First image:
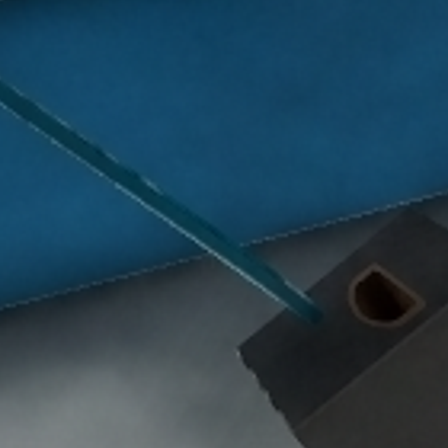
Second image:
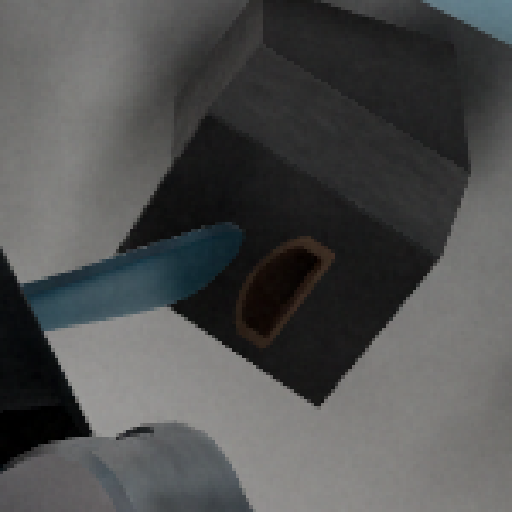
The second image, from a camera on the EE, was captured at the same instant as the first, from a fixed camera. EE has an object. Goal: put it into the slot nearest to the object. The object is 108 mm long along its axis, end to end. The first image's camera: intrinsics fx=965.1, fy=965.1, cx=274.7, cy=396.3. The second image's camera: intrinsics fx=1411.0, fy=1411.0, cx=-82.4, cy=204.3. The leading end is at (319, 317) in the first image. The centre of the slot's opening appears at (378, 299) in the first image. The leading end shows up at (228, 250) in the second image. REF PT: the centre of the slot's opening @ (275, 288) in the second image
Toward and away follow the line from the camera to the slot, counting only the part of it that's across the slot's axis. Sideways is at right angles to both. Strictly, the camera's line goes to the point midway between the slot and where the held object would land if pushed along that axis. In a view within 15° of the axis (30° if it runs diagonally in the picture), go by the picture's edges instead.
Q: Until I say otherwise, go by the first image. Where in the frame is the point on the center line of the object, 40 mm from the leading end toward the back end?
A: (80, 163)

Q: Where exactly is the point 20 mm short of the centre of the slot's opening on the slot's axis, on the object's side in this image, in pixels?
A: (303, 194)

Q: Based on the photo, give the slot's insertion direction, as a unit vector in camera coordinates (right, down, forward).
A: [0.56, 0.66, 0.50]

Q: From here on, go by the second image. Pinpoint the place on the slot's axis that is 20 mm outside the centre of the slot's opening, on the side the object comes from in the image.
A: (238, 354)

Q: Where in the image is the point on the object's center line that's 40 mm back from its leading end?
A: (80, 285)

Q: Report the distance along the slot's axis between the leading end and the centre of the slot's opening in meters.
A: 0.003 m

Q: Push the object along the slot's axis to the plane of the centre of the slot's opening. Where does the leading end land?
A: (233, 243)

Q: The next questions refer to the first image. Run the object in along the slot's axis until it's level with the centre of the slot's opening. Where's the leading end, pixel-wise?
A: (328, 329)

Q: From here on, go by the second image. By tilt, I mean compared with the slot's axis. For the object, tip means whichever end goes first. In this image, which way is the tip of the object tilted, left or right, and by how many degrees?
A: Right, 17.2 degrees

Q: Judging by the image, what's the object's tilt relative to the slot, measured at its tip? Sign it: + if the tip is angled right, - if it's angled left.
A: 17.2°

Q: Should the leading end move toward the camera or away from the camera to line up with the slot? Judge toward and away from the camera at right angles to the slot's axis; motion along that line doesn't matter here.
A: Away

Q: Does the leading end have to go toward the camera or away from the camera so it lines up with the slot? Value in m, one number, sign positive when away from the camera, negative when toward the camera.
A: +0.003

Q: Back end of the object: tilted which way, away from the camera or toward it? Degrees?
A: Toward the camera, 10.7°

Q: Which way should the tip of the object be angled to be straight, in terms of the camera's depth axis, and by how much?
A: Toward the camera, 10.7°

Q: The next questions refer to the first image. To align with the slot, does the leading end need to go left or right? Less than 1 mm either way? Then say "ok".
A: Right
